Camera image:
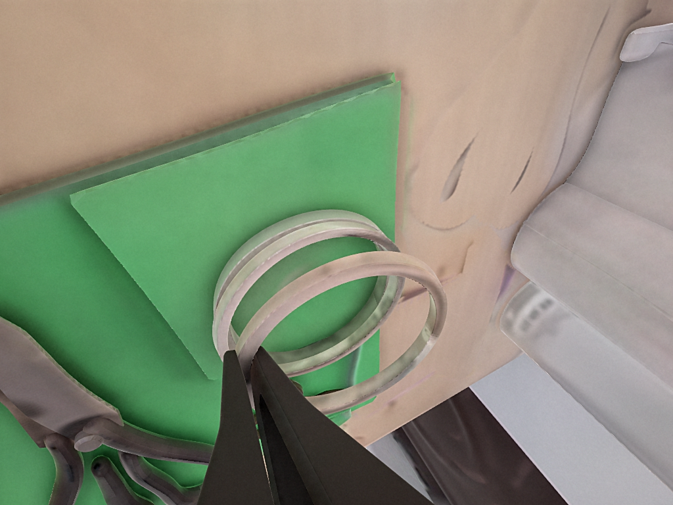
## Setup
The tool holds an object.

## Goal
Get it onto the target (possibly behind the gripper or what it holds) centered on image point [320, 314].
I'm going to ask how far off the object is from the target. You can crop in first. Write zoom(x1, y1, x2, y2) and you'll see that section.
zoom(150, 140, 500, 490)
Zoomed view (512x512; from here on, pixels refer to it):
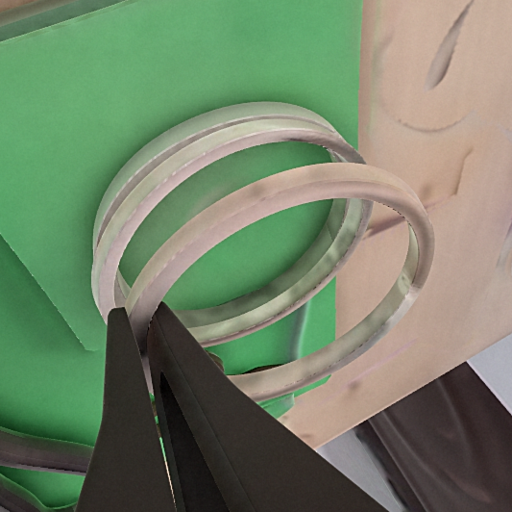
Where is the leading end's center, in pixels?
(287, 292)
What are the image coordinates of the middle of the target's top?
(249, 254)
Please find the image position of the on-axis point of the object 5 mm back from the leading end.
(295, 306)
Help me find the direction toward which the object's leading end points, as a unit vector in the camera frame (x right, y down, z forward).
[-0.37, -0.60, 0.70]
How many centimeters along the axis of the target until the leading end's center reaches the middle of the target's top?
1.7 cm
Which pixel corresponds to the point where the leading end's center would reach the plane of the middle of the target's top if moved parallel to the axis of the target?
(260, 249)
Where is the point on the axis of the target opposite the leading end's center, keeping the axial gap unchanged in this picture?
(276, 298)
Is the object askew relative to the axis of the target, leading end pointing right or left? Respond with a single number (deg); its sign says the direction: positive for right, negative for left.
5
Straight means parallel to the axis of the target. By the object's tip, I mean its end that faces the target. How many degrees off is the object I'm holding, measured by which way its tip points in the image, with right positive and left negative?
5°
